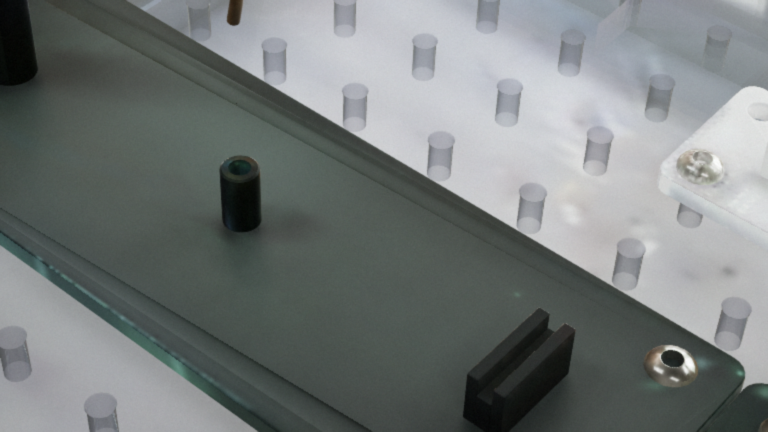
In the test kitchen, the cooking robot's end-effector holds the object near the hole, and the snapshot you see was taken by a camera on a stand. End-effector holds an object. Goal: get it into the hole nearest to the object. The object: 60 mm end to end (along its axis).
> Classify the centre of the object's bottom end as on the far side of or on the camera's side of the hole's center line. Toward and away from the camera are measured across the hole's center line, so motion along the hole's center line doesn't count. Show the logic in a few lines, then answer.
Leading end at (233, 21), hole at (239, 167)
Gap along the axis ≈ 34.4 mm
Pushed straight in, it lands at (239, 161)
Its miss has a component of 5.6 px away from the camera
Scale that way ≈ 3.4 px/mm
Offset = 5.6 / 3.4 = 1.6 mm
Answer: Far side
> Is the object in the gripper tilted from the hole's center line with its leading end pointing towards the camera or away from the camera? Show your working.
If it were straight, the object would be seen about 53° from end-on
It's seen about 44° from end-on
Its back end leans 53 - 44 = 9° towards the camera, so its leading end points away from the camera
Answer: Away
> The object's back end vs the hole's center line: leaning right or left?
Right
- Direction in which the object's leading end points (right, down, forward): [-0.19, 0.59, 0.78]
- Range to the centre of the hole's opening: 31.3 cm
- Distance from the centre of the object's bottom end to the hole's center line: 1.7 mm
